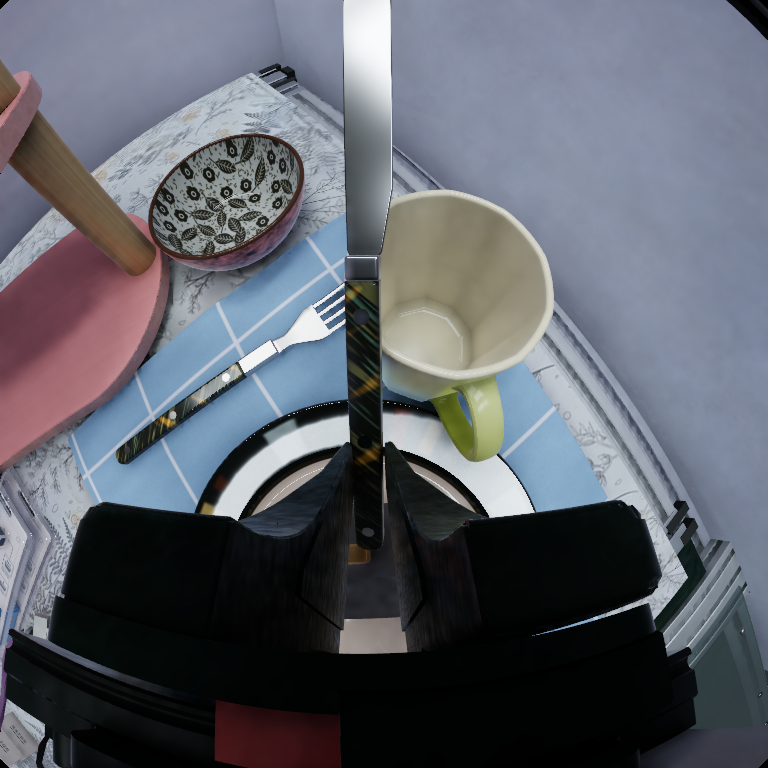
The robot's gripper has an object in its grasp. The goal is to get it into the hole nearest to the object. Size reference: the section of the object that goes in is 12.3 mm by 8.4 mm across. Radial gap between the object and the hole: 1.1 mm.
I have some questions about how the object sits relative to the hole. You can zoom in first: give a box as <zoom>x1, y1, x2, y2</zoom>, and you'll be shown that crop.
<zoom>310, 460, 450, 600</zoom>
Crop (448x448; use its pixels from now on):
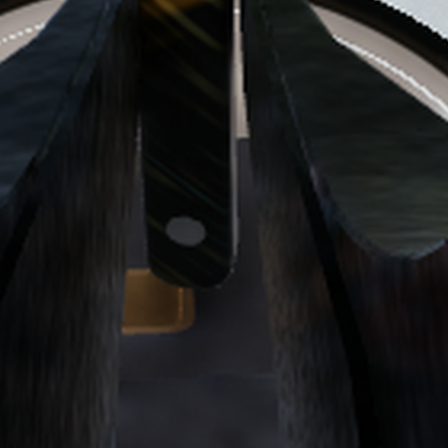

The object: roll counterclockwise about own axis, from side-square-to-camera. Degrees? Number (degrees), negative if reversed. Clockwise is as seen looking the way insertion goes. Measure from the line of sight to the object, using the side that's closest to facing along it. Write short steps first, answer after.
Across its leading end, its midline runs from (161, 270) to (225, 276)
Square to the camera, that would run from (160, 274) to (225, 272)
So it's rolled about 10° clockwise
=> -10

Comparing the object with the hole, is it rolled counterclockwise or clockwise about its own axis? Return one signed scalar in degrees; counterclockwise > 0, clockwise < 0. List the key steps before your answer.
Across its leading end, its midline runs from (161, 270) to (225, 276)
Matched to the hole, that would run from (160, 274) to (225, 271)
So it's rolled about 10° clockwise
=> -10
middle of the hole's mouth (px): (131, 301)
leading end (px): (193, 273)
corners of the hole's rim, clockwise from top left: (83, 276), (180, 274), (182, 326), (80, 328)
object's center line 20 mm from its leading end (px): (189, 173)
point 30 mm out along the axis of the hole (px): (120, 147)
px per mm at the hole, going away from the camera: 4.9
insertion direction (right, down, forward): [0.00, 0.93, 0.36]
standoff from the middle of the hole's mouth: 3.7 mm
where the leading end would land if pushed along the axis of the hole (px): (193, 290)
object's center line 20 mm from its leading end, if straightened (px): (190, 171)
